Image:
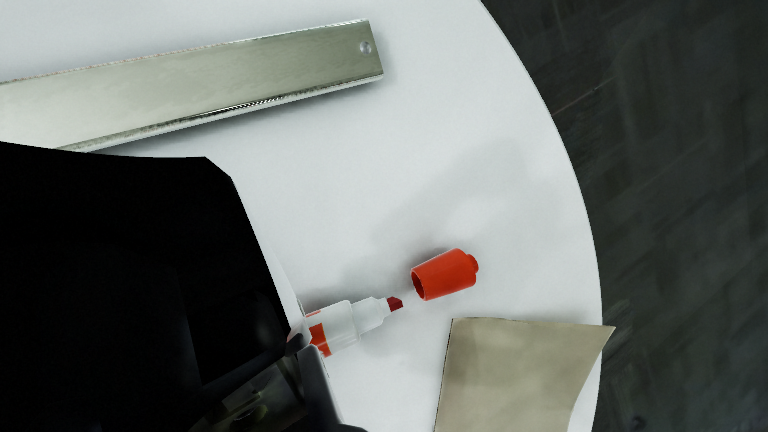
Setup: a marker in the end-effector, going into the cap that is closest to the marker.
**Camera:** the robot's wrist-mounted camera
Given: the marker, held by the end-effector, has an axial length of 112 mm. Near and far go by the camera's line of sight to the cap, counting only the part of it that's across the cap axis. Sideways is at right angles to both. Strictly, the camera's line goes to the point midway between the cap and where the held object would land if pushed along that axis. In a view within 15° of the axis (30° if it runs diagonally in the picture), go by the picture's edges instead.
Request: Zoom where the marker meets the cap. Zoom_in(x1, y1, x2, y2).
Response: zoom_in(330, 210, 490, 370)
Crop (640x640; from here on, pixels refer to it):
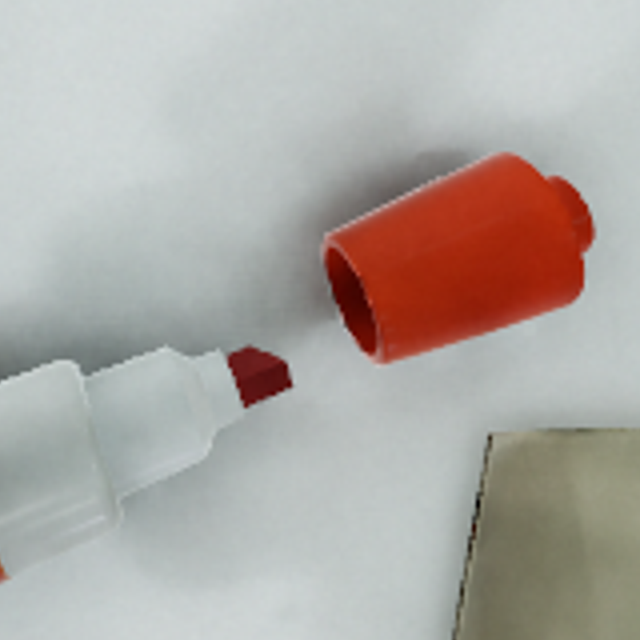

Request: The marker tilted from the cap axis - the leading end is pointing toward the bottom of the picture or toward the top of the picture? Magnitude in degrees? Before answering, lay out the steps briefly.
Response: Leading end at [284, 366]
20 mm back along its center line: [98, 444]
If it were straight, that would be at [98, 444]
The difference has a component of 0.1 px toward the bottom of the picture
At about 11.01 px/mm, that's 0.1 / 11.01 = 0.0 mm
Its rear end leans asin(0.0 / 20) = 0° that way
Answer: 0°

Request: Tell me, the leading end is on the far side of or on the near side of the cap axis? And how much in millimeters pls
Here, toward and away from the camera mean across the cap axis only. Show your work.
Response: Leading end at [284, 366], cap at [350, 299]
Gap along the axis ≈ 9.9 mm
Pushed straight in, it lands at [370, 330]
Its miss has a component of 5.6 px to the near side
Scale that way ≈ 2.56 px/mm
Offset = 5.6 / 2.56 = 2.2 mm
Answer: near side, 2.2 mm

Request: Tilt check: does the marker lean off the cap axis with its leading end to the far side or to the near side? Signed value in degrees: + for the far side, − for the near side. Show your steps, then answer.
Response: If it were straight, the marker would be seen about 79° from end-on
It's seen about 80° from end-on
Its rear end leans 80 - 79 = 1° to the far side, so its leading end points to the near side
Answer: -1

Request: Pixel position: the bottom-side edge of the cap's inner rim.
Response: [374, 354]

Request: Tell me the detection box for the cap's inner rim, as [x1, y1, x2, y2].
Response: [325, 246, 378, 354]

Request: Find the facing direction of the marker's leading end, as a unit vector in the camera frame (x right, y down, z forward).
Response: [0.93, -0.30, 0.23]

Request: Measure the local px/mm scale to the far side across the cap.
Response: 2.5
